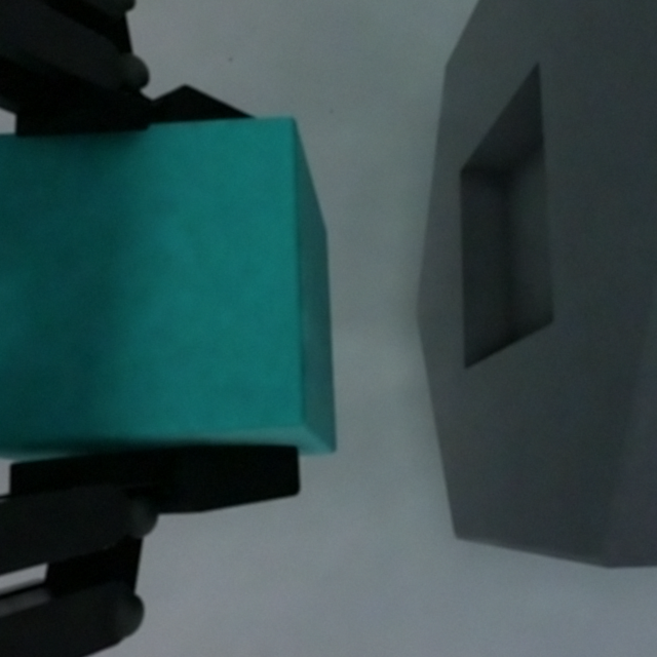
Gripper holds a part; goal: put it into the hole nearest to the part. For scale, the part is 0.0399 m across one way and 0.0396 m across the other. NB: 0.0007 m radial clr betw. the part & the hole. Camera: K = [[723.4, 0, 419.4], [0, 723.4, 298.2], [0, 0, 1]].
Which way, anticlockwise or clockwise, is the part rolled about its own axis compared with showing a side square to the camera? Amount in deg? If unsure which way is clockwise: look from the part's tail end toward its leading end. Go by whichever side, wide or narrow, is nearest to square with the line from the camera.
anticlockwise, 17°

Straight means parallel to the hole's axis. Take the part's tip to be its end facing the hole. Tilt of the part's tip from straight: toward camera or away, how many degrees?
Toward, 11°

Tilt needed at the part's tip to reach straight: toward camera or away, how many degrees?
Away, 11°

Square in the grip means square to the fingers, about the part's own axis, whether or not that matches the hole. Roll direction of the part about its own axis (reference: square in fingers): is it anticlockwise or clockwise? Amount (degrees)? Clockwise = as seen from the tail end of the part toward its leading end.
anticlockwise, 5°

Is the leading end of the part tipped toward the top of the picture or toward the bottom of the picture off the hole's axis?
up

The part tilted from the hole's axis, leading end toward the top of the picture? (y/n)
yes

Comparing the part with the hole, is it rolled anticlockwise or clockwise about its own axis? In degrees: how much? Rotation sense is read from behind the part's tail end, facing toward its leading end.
anticlockwise, 2°

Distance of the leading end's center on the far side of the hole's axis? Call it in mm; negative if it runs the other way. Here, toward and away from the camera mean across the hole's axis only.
-11.5

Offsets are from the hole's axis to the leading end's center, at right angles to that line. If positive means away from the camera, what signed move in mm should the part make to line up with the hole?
+11.5 mm
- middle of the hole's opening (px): (497, 231)
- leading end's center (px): (319, 304)
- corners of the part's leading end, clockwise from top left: (295, 113), (327, 230), (337, 453), (305, 424)
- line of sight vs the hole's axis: 70°
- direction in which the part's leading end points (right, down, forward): [1.00, -0.07, 0.04]
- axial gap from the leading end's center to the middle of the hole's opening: 30.9 mm
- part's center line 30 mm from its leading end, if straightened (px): (99, 292)
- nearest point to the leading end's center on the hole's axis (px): (317, 216)
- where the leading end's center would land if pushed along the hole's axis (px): (516, 315)
